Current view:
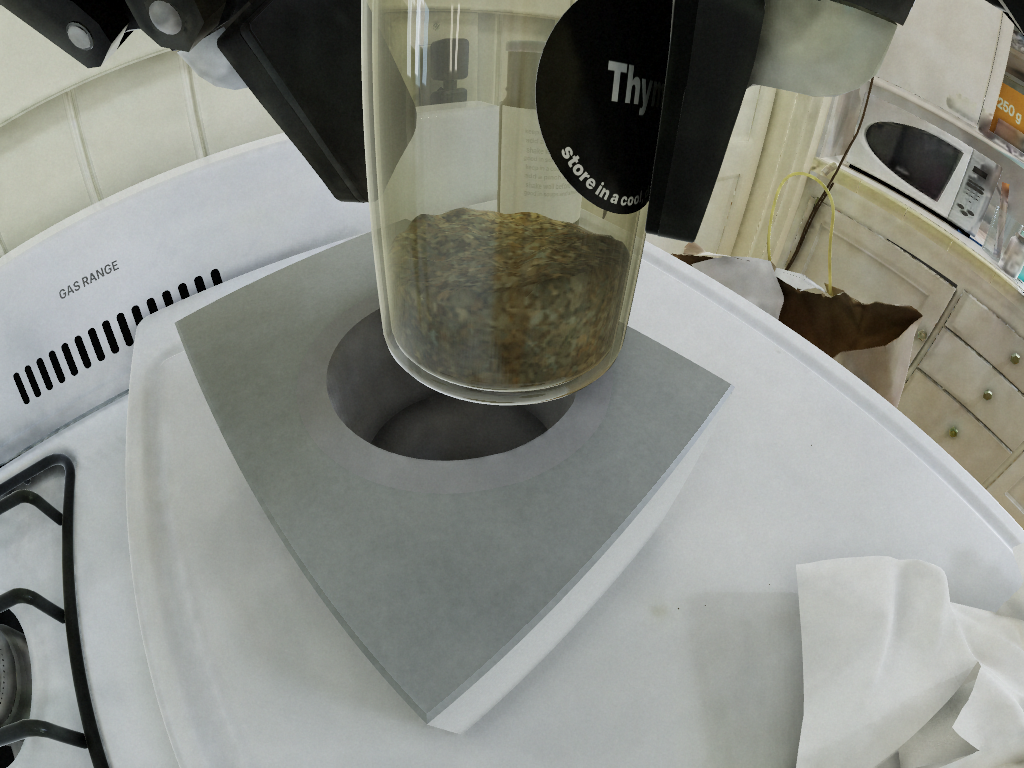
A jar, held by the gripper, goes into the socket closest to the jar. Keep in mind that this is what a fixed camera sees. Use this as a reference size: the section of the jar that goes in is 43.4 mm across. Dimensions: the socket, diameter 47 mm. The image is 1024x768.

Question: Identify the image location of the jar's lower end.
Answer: (503, 338)
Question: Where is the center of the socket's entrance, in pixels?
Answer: (452, 356)
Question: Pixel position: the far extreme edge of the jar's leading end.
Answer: (498, 289)
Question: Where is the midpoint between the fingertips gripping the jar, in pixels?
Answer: (517, 174)
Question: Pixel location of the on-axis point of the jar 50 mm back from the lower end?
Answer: (517, 49)
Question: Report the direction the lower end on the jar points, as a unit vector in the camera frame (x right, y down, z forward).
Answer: [-0.05, 0.77, 0.63]
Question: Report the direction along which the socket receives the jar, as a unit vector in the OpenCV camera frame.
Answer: [-0.03, 0.72, 0.69]
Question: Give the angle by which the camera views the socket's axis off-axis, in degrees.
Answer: 50°
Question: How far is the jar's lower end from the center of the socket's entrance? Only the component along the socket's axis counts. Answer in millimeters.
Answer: 1.5 mm
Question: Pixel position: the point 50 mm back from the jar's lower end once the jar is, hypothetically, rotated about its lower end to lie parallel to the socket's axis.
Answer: (512, 48)
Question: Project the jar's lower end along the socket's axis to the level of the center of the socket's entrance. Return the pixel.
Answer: (503, 345)
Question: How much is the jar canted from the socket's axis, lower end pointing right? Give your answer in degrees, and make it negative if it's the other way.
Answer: -1
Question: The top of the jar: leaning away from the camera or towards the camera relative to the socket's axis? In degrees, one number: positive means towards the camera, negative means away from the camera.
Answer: -4
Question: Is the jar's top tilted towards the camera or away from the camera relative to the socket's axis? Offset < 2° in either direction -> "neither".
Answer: Away
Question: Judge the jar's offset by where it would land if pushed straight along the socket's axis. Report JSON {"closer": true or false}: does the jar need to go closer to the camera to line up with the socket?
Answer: {"closer": true}
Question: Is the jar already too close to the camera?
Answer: No
